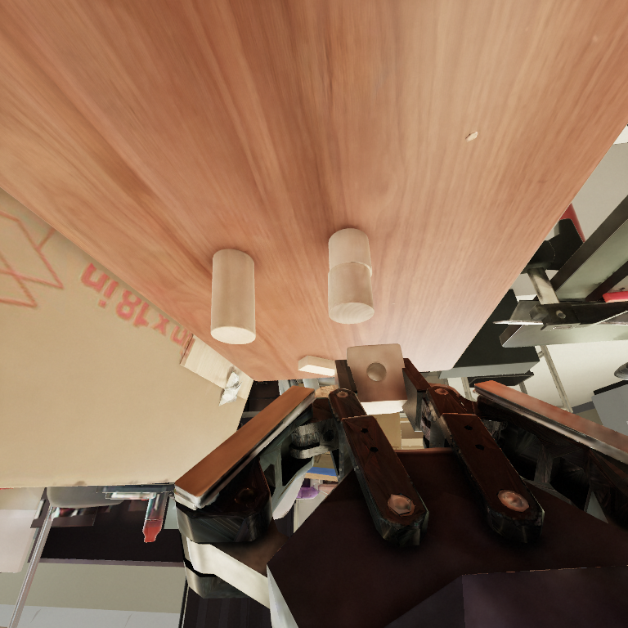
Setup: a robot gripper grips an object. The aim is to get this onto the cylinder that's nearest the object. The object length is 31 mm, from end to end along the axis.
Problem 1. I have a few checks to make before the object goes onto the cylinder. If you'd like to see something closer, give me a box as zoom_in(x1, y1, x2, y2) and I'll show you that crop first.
zoom_in(270, 230, 470, 430)
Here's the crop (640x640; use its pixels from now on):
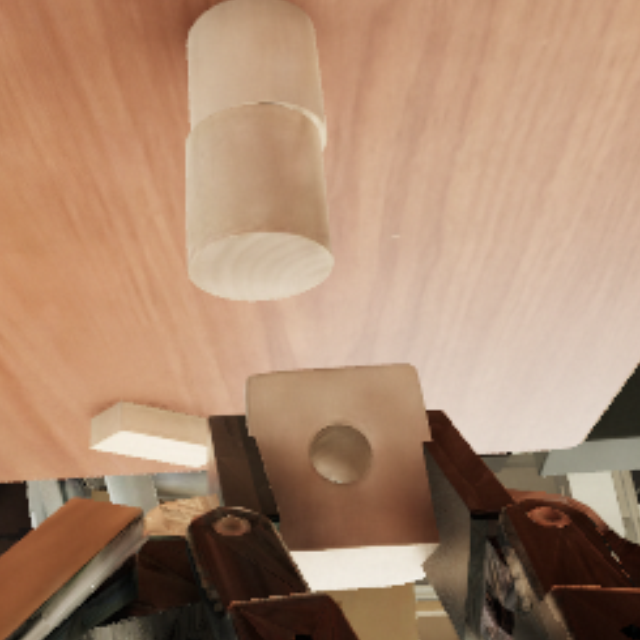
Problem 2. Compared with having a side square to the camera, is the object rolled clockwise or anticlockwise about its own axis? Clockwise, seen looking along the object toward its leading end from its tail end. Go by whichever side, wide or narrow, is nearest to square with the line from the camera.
Clockwise
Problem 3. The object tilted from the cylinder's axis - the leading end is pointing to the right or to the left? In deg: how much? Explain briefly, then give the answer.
Leading end at (324, 399)
30 mm back along its center line: (346, 568)
If it were straight, that would be at (342, 570)
The difference has a component of 3.6 px to the right
At about 6.14 px/mm, that's 3.6 / 6.14 = 0.6 mm
Its tail end leans asin(0.6 / 30) = 1° that way, so its leading end points to the left
Final answer: Left, 1°
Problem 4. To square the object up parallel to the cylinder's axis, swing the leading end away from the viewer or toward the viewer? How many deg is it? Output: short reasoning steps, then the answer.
If it were straight, the object would be seen about 70° from end-on
It's seen about 68° from end-on
Its tail end leans 70 - 68 = 2° toward the viewer, so its leading end points away from the viewer
Final answer: Toward, 2°
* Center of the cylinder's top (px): (260, 269)
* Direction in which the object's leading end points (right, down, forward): [-0.02, -0.86, 0.51]
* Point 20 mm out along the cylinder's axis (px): (267, 363)
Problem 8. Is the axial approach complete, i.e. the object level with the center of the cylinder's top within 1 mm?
No
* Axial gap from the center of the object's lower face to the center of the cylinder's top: 28.1 mm
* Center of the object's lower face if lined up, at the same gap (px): (270, 404)
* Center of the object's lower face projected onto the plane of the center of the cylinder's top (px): (310, 263)
